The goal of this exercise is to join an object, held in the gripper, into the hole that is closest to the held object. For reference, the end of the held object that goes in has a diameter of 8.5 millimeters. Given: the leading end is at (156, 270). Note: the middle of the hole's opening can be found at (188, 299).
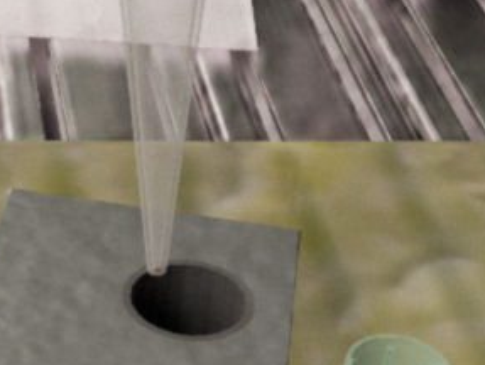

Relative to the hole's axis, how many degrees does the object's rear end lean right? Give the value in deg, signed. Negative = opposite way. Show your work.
Leading end at (156, 270)
30 mm back along its center line: (161, 32)
If it were straight, that would be at (184, 20)
The difference has a component of 21.1 px left
At about 10.44 px/mm, that's 21.1 / 10.44 = 2.0 mm
Its rear end leans asin(2.0 / 30) = 4° that way, so its leading end points right
=> -4
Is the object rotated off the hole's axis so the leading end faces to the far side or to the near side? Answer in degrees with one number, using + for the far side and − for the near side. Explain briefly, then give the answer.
If it were straight, the object would be seen about 54° from end-on
It's seen about 49° from end-on
Its rear end leans 54 - 49 = 5° to the near side, so its leading end points to the far side
=> 5
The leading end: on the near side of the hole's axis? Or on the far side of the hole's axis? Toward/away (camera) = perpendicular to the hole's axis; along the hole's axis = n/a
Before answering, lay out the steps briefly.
Leading end at (156, 270), hole at (188, 299)
Gap along the axis ≈ 2.4 mm
Pushed straight in, it lands at (154, 287)
Its miss has a component of 7.7 px to the far side
Scale that way ≈ 5.5 px/mm
Offset = 7.7 / 5.5 = 1.4 mm
=> Far side
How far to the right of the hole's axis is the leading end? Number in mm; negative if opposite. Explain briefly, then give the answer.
Leading end at (156, 270), hole at (188, 299)
Gap along the axis ≈ 2.4 mm
Pushed straight in, it lands at (154, 287)
Its miss has a component of 34.7 px left
Scale that way ≈ 9.16 px/mm
Offset = 34.7 / 9.16 = 3.8 mm
=> -3.8
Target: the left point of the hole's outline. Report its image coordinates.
(130, 292)
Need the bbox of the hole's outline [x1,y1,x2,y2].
[130, 264, 246, 335]
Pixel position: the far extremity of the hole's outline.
(192, 265)
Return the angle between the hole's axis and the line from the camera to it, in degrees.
53 degrees
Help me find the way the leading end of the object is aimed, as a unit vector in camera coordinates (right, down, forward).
[0.00, 0.73, 0.68]
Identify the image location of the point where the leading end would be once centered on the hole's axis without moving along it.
(190, 281)
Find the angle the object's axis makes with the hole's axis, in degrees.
7 degrees
